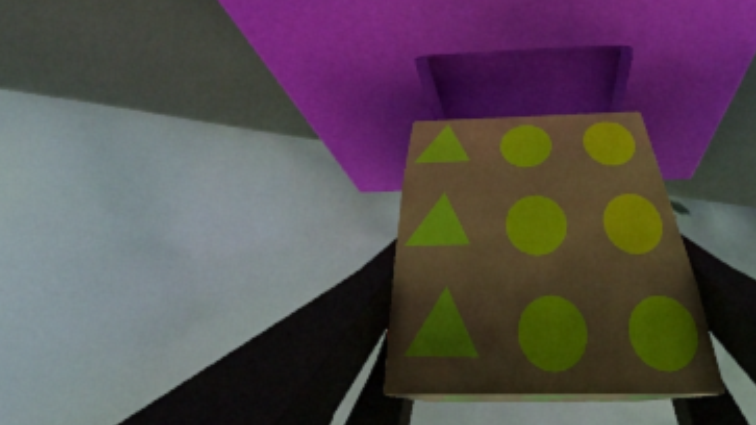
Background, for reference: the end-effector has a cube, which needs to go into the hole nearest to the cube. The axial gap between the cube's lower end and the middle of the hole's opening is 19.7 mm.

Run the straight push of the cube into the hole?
No. Swing the cube's back end 3 deg toward the viewer, pivoting on its leading end. Then slide it straight in.
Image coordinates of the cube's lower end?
(529, 169)
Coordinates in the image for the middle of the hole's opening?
(526, 118)
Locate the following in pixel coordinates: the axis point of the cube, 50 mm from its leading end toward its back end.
(537, 367)
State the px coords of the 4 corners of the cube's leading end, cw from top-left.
(412, 120), (642, 110), (613, 204), (453, 209)
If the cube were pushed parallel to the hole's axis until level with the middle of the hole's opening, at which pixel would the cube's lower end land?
(527, 118)
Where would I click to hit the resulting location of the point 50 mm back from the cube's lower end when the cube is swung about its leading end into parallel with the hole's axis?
(538, 365)
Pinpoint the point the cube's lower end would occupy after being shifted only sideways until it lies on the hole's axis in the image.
(528, 169)
